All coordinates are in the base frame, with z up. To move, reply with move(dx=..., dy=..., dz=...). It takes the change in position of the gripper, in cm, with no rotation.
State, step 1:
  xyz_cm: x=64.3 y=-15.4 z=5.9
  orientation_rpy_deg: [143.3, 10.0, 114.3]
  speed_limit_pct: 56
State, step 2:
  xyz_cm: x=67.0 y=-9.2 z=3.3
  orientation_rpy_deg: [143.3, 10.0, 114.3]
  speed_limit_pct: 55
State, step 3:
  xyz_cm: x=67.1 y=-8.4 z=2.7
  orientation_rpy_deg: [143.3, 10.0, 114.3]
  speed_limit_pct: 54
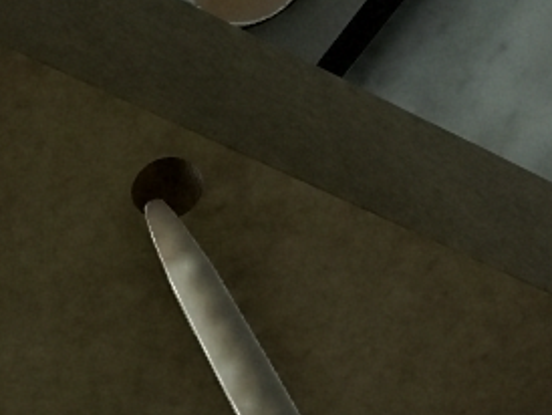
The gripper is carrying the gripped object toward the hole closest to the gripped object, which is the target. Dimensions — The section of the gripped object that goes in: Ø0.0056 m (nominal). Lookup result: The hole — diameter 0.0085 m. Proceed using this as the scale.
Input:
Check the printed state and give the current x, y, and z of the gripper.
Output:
x=67.1 y=-8.4 z=2.7
